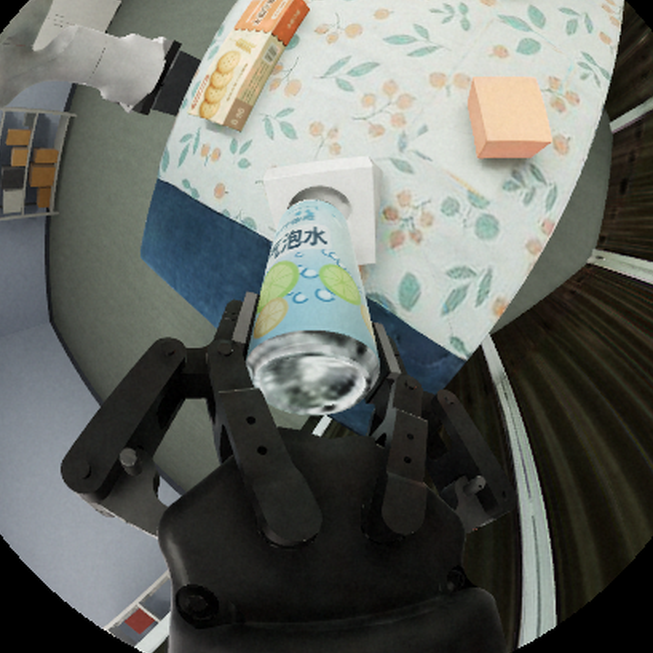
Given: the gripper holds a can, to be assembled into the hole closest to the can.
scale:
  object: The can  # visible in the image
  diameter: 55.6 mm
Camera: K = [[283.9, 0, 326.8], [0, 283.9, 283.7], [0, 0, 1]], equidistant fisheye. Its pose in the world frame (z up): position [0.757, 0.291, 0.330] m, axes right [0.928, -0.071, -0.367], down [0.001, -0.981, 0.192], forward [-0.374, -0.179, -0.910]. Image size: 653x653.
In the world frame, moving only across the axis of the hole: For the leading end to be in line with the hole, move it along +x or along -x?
+x
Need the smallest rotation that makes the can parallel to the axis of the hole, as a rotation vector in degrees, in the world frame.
[7, -1, -4]
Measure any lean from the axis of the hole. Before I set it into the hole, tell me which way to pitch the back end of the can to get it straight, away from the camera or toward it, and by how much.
Away from the camera by 8°
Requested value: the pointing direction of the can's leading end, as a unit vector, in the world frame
[-0.34, 0.44, -0.83]
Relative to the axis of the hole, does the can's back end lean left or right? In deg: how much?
1° right
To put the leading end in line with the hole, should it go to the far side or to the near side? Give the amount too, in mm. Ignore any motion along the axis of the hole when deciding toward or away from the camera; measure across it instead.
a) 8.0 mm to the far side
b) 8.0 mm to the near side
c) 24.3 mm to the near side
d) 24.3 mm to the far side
a
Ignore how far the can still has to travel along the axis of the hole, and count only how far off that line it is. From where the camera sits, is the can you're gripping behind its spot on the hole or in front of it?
In front
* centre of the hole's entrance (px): (319, 216)
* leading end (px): (312, 228)
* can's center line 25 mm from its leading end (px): (312, 242)
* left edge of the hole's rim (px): (286, 215)
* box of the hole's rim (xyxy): [286, 185, 352, 242]
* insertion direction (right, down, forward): [-0.02, -0.69, 0.72]
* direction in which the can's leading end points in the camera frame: [-0.04, -0.59, 0.81]
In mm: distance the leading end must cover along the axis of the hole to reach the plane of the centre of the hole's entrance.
Unclear from this far: about 28 to 56 mm. A closer look would help.
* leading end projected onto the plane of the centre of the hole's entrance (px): (313, 208)
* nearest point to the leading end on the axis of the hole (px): (319, 236)
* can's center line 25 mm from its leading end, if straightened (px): (312, 246)
